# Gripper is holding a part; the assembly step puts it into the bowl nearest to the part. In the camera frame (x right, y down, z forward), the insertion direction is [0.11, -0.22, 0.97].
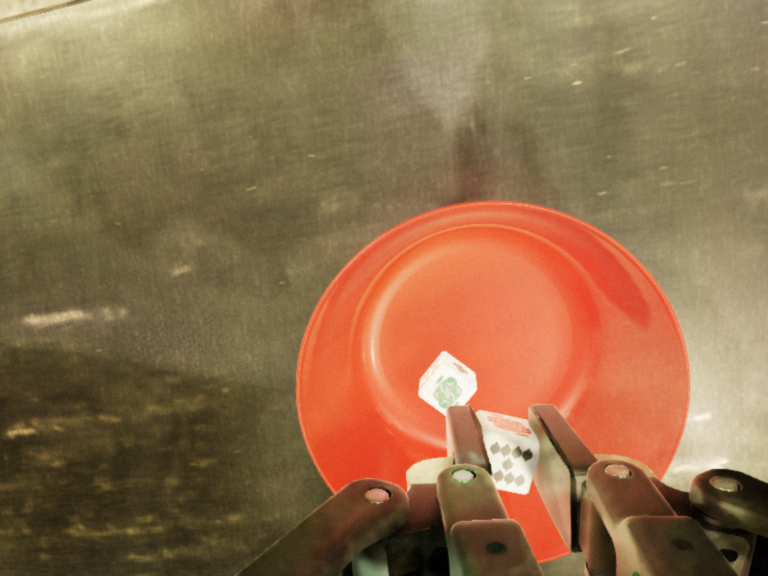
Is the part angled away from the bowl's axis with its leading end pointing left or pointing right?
left

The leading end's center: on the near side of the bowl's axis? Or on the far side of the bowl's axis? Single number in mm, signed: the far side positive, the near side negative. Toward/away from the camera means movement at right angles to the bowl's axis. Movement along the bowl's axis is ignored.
9.2

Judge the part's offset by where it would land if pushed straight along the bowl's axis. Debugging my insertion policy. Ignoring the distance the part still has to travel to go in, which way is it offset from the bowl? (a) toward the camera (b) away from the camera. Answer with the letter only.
b

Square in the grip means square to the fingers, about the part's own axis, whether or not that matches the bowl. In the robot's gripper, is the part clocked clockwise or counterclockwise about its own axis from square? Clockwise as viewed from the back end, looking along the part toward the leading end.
clockwise

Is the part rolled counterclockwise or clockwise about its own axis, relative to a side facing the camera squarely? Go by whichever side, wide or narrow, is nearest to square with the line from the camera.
clockwise

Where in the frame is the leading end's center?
[496, 438]

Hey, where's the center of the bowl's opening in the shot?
[484, 397]

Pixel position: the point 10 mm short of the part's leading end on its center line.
[502, 454]

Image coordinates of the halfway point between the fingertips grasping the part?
[500, 437]

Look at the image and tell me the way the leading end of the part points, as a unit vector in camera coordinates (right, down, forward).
[0.01, -0.19, 0.98]

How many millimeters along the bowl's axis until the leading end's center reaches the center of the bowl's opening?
9.4 mm

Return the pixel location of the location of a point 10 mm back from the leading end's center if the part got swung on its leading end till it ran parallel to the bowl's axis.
[498, 455]

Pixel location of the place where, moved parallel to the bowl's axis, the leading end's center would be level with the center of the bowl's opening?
[493, 424]
